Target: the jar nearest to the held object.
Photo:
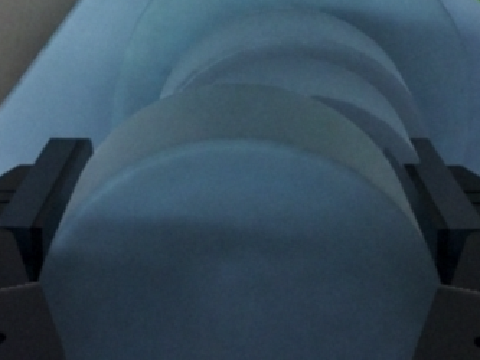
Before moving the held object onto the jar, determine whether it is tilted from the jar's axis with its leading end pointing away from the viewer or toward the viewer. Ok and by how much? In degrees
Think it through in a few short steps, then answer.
Leading end at (237, 247)
20 mm back along its center line: (237, 321)
If it were straight, that would be at (239, 326)
The difference has a component of 5.4 px toward the viewer
At about 6.57 px/mm, that's 5.4 / 6.57 = 0.8 mm
Its back end leans asin(0.8 / 20) = 2° that way, so its leading end points away from the viewer
Answer: Away, 2°
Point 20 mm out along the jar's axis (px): (307, 293)
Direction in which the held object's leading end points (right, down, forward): [0.04, -0.23, 0.97]
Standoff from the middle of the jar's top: 7.4 mm
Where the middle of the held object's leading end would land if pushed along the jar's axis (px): (237, 223)
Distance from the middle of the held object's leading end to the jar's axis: 9.6 mm
